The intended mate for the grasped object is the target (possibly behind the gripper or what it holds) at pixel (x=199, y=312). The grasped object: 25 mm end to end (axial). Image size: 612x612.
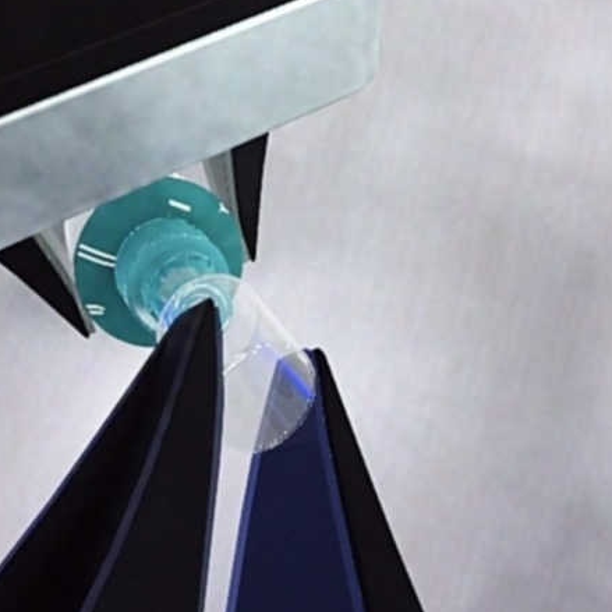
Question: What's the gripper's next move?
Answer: Swing the grasped object's rear end 7° left and 10° toward the top of the picture, pivoting on its leading end. Then guide it straight on.
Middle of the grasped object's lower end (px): (209, 324)
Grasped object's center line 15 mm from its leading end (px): (238, 366)
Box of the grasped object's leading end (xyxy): [156, 273, 259, 375]
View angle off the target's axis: 20°
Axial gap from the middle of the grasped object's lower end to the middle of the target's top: 0.0130 m
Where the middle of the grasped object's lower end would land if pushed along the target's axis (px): (195, 305)
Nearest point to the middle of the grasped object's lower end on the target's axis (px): (214, 332)
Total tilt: 12°
